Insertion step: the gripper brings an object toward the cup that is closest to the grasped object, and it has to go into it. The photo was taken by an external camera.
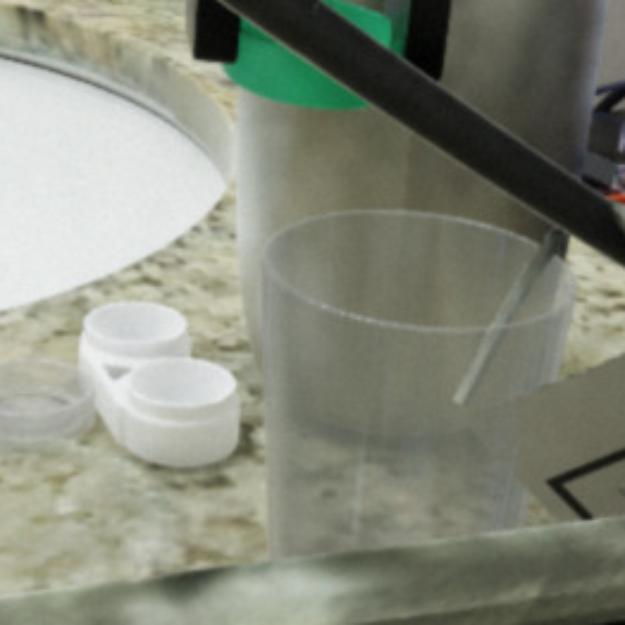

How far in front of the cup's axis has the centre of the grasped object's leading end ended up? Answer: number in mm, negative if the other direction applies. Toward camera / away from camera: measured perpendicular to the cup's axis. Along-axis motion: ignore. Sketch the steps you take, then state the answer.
Leading end at (310, 77), cup at (421, 264)
Gap along the axis ≈ 23.9 mm
Pushed straight in, it lands at (303, 212)
Its miss has a component of 40.6 px away from the viewer
Scale that way ≈ 2.05 px/mm
Offset = 40.6 / 2.05 = 19.8 mm
Answer: -19.8

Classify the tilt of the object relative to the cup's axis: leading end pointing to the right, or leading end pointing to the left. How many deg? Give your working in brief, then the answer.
Leading end at (310, 77)
10 mm back along its center line: (316, 18)
If it were straight, that would be at (314, 17)
The difference has a component of 2.7 px to the right
At about 6.11 px/mm, that's 2.7 / 6.11 = 0.4 mm
Its tail end leans asin(0.4 / 10) = 2° that way, so its leading end points to the left
Answer: left, 2°

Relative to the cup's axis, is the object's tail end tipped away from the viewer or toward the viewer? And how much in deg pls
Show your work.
If it were straight, the object would be seen about 75° from end-on
It's seen about 70° from end-on
Its tail end leans 75 - 70 = 5° toward the viewer, so its leading end points away from the viewer
Answer: toward, 5°
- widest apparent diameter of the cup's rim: 300 px
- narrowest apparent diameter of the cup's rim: 110 px
